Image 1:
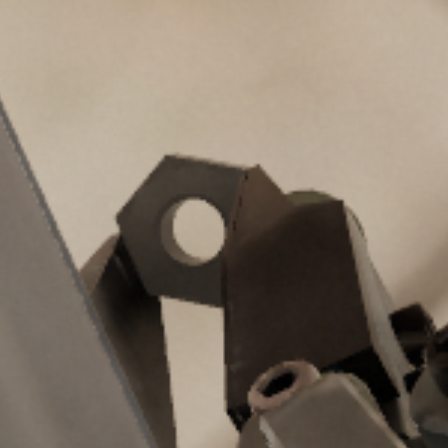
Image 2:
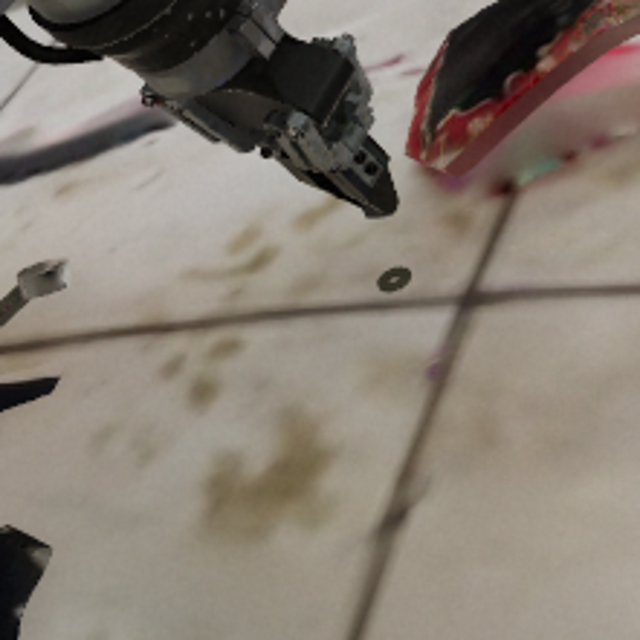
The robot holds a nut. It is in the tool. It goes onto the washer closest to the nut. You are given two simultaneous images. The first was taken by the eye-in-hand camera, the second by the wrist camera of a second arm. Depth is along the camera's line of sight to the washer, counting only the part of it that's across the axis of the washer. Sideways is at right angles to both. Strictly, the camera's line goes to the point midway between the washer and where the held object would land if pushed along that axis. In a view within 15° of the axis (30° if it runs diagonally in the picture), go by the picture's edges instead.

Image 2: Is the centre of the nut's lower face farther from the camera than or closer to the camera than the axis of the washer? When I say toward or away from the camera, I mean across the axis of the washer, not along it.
farther

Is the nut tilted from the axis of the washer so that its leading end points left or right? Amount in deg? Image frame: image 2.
left, 4 deg
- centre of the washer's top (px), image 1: [304, 251]
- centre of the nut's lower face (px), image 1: [204, 226]
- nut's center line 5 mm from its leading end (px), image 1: [196, 230]
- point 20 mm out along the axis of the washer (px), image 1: [265, 272]
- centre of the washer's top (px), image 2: [393, 277]
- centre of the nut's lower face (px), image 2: [380, 208]
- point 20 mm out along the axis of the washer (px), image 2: [379, 243]
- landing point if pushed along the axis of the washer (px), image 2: [403, 266]
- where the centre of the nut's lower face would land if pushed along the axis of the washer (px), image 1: [279, 198]
